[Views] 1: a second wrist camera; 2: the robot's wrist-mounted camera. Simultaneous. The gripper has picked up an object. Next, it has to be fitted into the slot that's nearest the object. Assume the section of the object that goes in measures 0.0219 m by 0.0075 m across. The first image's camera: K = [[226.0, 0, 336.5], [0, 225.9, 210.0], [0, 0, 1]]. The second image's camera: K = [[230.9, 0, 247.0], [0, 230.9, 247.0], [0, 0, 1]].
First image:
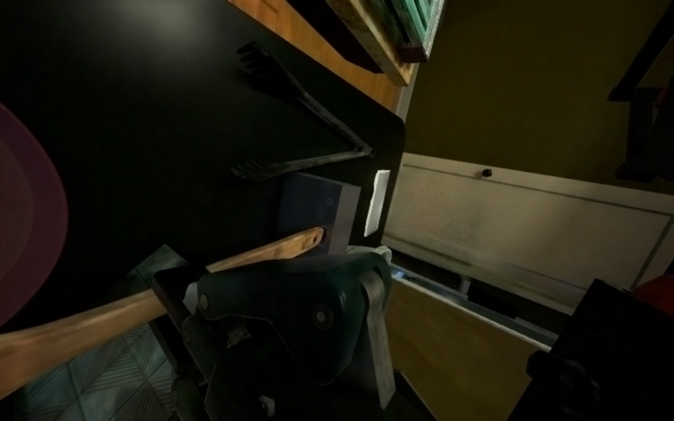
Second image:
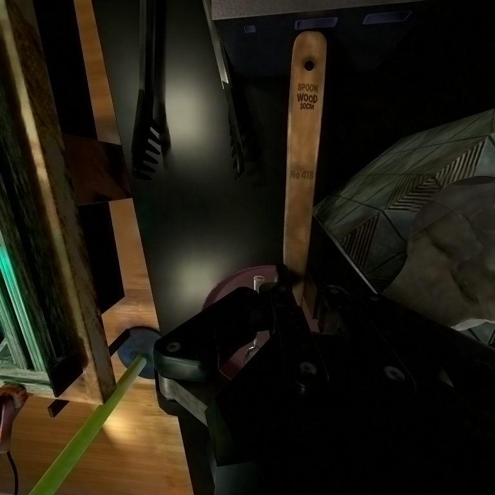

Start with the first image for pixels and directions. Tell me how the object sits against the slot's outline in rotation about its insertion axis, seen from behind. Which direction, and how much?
Clockwise, 6 degrees
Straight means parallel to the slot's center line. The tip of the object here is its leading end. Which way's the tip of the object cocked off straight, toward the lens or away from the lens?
Away
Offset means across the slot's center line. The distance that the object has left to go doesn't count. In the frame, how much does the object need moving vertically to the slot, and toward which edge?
3 mm, toward the bottom edge
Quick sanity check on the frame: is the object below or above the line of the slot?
Above
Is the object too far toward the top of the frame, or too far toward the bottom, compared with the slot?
Too far toward the top
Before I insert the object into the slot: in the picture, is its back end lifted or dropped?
Dropped
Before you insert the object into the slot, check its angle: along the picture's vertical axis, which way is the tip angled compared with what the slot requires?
Up
